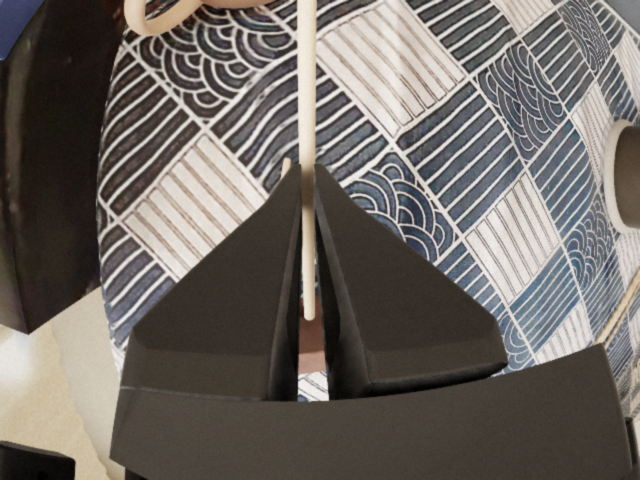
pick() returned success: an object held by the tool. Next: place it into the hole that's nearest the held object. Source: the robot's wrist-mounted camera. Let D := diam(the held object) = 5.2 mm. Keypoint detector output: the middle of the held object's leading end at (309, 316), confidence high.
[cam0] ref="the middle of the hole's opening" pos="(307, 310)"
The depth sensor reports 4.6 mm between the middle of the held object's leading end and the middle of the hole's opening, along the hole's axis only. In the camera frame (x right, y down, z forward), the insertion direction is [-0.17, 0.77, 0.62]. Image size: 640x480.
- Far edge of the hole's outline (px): (309, 302)
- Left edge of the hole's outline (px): (297, 308)
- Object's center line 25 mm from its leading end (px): (308, 281)
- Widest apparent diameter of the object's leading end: 10 px
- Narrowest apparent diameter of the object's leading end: 8 px
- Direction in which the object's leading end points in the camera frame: [-0.01, 0.78, 0.62]
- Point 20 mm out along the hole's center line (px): (313, 285)
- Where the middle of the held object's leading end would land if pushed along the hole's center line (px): (308, 322)
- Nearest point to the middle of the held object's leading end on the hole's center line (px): (308, 305)
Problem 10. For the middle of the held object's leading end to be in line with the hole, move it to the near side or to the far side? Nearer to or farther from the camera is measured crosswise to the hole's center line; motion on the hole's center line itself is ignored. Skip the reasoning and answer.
Far side
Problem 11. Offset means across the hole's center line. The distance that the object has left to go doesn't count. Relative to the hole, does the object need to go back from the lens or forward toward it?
Back from the lens, 6.9 mm.
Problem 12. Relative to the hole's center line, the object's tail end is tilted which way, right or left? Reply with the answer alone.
Left
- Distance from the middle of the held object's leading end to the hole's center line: 7.1 mm
